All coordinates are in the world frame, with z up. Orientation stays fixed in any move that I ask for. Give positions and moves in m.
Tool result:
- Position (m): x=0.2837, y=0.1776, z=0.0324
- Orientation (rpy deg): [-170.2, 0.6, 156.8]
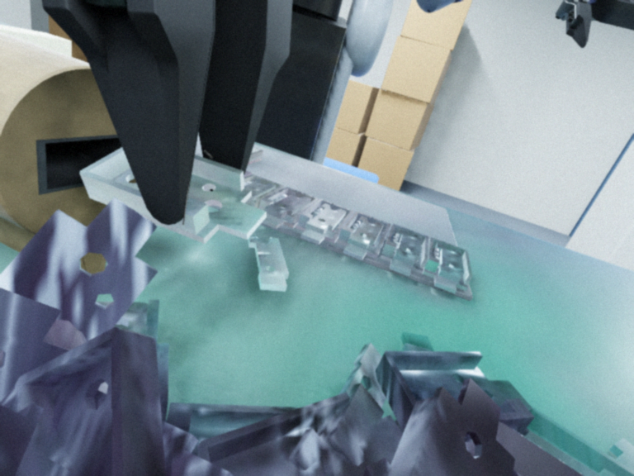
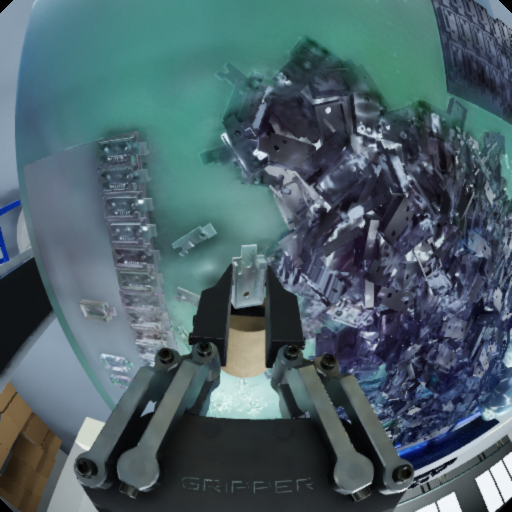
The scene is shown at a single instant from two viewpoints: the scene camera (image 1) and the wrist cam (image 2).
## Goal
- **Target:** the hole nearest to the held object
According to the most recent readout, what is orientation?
[-170.2, 0.6, 156.8]
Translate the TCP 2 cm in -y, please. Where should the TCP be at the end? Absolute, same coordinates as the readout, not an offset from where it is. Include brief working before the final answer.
Now at x=0.2837, y=0.1776, z=0.0324
Move by x=0.0000, y=-0.0200, z=0.0000
x: 0.2837 + 0.0000 = 0.2837
y: 0.1776 - 0.0200 = 0.1576
z: 0.0324 + 0.0000 = 0.0324
Answer: x=0.2837, y=0.1576, z=0.0324
